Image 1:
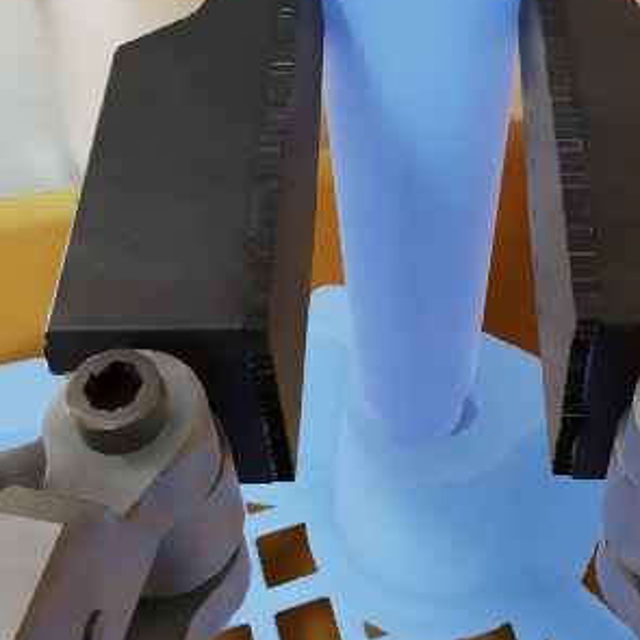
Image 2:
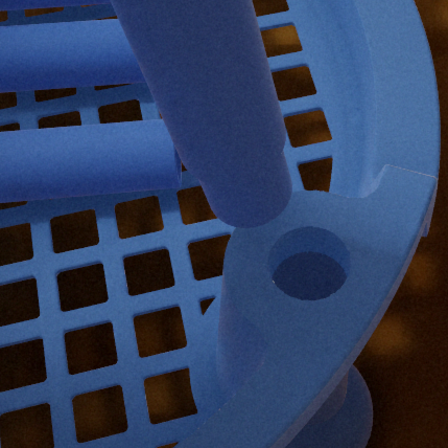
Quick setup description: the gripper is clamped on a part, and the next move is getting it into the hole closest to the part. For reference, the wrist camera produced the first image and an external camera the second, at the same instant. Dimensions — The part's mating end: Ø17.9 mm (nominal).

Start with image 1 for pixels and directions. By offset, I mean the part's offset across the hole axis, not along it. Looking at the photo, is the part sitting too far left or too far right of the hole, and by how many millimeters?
Too far left, 4 mm
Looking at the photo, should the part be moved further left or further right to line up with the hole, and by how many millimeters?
Further right, 4 mm
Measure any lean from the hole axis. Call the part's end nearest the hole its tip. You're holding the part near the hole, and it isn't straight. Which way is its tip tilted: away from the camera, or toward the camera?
away
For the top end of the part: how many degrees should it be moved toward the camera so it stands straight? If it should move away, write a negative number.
-8°
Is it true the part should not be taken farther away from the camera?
No
